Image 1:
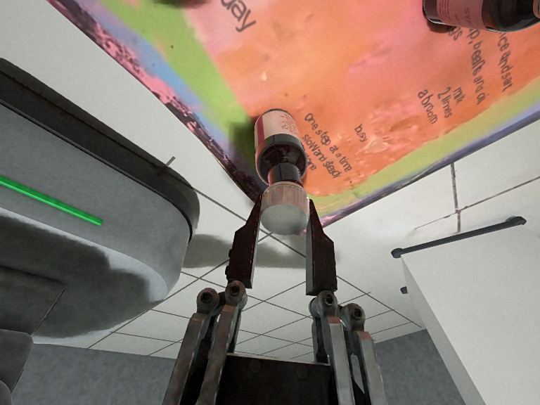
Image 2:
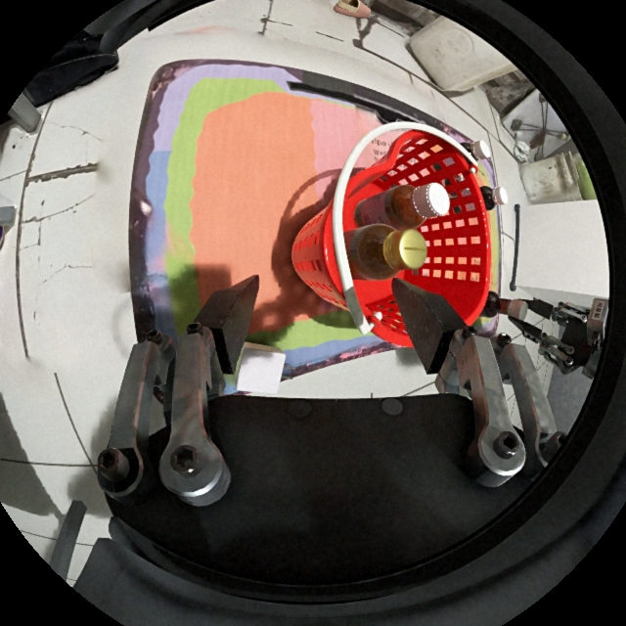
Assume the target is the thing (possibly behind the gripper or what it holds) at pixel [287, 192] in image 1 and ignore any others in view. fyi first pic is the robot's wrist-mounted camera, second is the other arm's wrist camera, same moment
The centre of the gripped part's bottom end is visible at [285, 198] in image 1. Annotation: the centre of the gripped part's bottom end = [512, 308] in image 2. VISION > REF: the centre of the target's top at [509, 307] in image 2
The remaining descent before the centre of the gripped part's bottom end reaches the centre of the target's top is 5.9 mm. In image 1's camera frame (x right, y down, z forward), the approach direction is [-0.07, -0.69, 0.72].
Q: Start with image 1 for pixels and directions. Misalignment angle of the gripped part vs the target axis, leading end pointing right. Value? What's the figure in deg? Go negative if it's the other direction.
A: 9
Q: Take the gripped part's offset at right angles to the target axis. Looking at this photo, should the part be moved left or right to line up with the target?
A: It should be moved right.
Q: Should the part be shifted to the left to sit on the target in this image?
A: No
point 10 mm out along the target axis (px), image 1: [288, 202]
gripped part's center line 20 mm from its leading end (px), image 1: [284, 219]
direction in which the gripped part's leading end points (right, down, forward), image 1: [0.09, -0.71, 0.70]
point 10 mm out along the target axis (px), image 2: [515, 308]
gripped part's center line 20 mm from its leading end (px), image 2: [523, 312]
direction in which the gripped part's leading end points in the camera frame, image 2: [-0.30, -0.28, 0.91]
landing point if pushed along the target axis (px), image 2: [509, 308]
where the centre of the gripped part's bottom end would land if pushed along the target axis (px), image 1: [284, 192]
